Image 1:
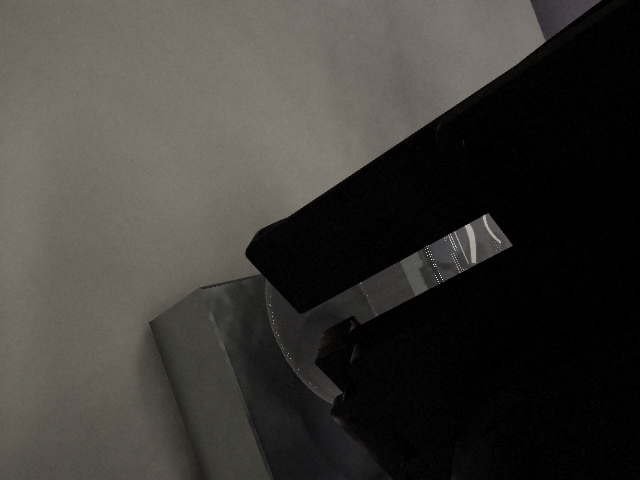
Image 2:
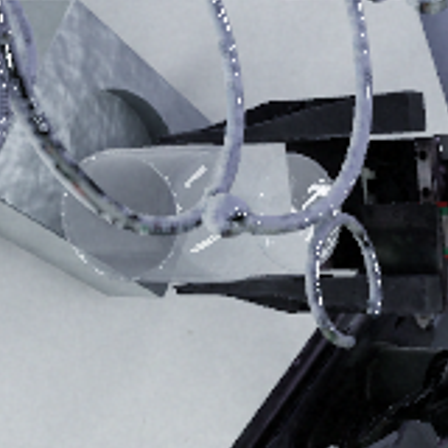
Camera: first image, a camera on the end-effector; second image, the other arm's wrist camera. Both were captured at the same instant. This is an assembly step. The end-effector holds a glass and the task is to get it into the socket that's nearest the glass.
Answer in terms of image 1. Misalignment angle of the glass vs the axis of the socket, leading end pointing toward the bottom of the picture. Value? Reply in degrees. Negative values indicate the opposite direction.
+1
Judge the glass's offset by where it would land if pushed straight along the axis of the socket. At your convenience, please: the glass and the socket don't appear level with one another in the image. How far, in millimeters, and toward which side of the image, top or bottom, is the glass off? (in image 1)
Toward the top, 28.6 mm
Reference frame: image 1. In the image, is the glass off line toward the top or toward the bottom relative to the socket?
Toward the top
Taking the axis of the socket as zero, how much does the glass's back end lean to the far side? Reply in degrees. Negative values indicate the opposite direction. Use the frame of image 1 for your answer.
+7
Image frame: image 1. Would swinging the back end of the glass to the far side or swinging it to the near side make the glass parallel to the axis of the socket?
near side
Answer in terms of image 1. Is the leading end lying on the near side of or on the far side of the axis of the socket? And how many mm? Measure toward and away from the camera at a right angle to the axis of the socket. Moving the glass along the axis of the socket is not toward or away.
9.0 mm to the near side
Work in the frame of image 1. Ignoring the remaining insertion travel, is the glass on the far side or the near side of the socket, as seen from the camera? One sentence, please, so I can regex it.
It is on the near side.
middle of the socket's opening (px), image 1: (364, 388)
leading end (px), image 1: (330, 321)
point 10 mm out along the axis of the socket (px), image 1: (383, 381)
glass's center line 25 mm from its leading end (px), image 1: (380, 295)
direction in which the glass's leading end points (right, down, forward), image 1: [-0.72, 0.45, 0.53]
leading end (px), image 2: (125, 216)
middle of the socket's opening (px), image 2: (124, 159)
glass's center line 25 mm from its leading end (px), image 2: (161, 215)
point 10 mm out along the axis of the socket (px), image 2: (140, 160)
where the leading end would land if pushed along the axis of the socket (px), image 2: (116, 215)
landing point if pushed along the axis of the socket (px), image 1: (322, 325)
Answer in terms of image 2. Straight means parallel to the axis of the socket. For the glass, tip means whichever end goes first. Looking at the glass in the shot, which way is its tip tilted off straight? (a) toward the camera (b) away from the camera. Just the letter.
b
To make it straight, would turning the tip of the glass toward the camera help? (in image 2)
Yes
